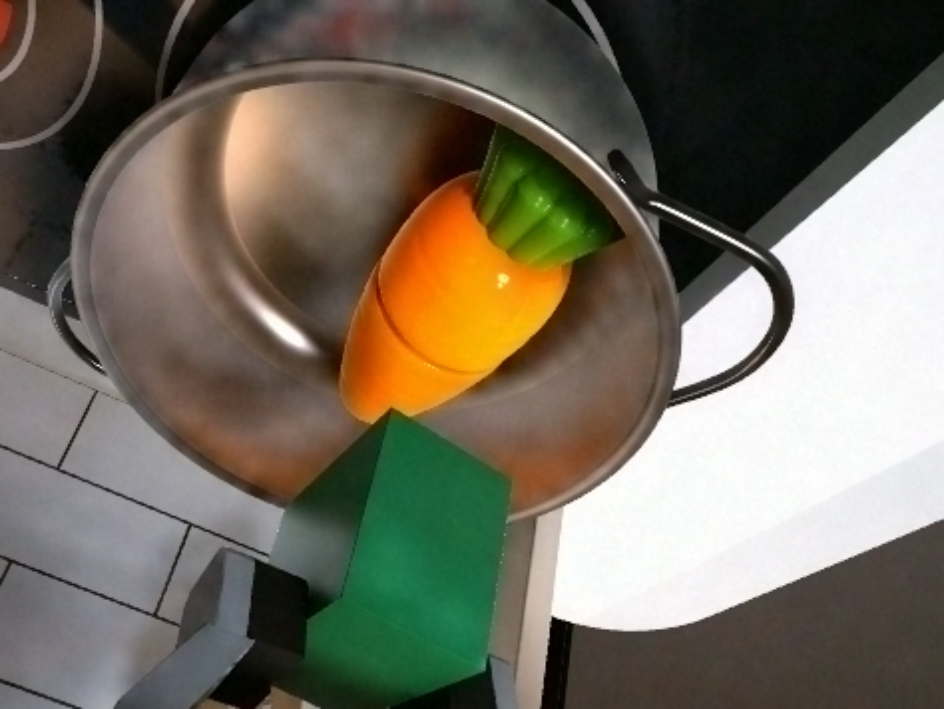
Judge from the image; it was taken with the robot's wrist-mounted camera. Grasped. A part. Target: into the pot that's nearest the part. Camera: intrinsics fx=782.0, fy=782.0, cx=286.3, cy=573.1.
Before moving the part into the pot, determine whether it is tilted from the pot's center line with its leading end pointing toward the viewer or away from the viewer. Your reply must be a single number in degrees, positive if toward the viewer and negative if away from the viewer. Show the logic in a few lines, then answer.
Leading end at (390, 494)
30 mm back along its center line: (356, 632)
If it were straight, that would be at (354, 636)
The difference has a component of 3.7 px toward the viewer
At about 2.43 px/mm, that's 3.7 / 2.43 = 1.5 mm
Its back end leans asin(1.5 / 30) = 3° that way, so its leading end points away from the viewer
Final answer: -3
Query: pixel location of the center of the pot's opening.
(352, 372)
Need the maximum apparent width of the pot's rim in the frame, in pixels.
589 px
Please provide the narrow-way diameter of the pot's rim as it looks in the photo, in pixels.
431 px
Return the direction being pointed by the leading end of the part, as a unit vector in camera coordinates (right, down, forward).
[0.26, -0.83, 0.50]
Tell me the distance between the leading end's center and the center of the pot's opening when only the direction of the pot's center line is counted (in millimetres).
27.6 mm
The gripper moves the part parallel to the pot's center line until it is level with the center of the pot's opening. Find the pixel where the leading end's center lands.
(417, 385)
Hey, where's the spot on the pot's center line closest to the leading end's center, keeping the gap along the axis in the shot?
(320, 478)
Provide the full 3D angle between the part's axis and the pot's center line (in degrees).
3°
